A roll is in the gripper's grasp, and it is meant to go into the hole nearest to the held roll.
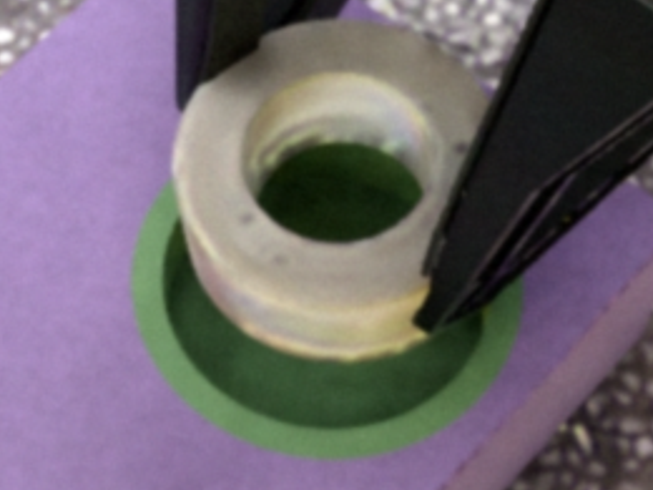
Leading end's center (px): (340, 221)
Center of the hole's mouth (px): (325, 277)
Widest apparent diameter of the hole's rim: 329 px
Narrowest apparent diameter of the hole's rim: 289 px
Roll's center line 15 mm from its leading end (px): (338, 166)
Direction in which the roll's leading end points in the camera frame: [0.12, 0.40, 0.91]
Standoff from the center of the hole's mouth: 3.1 mm
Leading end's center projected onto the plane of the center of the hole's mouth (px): (340, 232)
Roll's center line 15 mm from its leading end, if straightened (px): (344, 161)

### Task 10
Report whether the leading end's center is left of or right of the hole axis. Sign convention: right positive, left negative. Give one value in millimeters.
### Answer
1.7

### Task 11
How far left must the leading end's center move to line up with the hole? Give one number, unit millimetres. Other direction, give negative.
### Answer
1.7

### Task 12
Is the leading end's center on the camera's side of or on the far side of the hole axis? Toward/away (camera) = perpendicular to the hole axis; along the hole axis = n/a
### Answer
Far side

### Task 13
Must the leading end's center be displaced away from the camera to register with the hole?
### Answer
No

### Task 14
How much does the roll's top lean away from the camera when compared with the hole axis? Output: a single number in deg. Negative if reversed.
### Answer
-3

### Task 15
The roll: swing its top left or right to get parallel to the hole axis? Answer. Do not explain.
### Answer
Right
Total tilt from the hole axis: 4°
